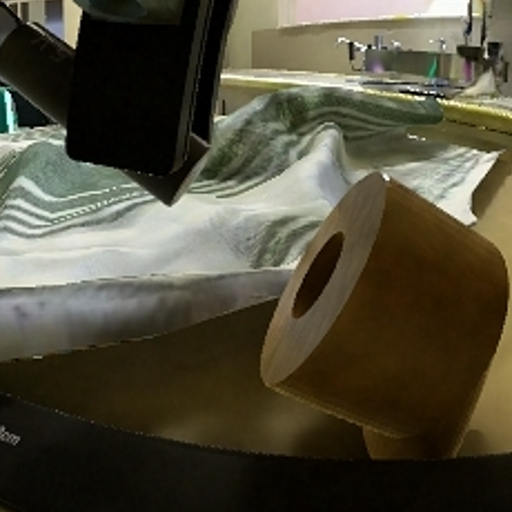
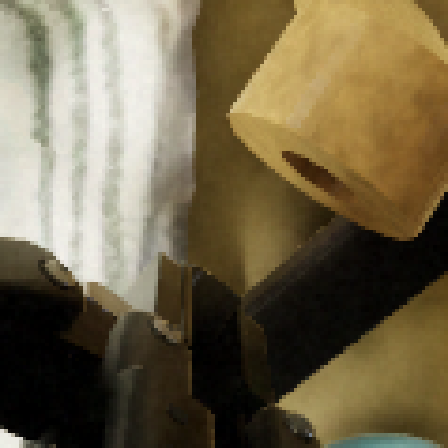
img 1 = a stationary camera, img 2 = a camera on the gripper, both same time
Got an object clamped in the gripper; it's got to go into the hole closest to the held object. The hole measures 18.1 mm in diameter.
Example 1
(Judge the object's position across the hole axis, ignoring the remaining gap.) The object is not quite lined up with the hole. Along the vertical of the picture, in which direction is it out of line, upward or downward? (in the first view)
Upward
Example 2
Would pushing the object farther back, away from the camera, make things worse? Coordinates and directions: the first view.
Yes
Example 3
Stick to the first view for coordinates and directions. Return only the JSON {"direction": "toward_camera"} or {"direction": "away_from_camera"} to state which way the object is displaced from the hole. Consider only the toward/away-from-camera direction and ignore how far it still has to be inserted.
{"direction": "away_from_camera"}
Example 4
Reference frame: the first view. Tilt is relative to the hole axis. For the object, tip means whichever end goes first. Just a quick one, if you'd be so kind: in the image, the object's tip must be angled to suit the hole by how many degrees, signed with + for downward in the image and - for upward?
-6°
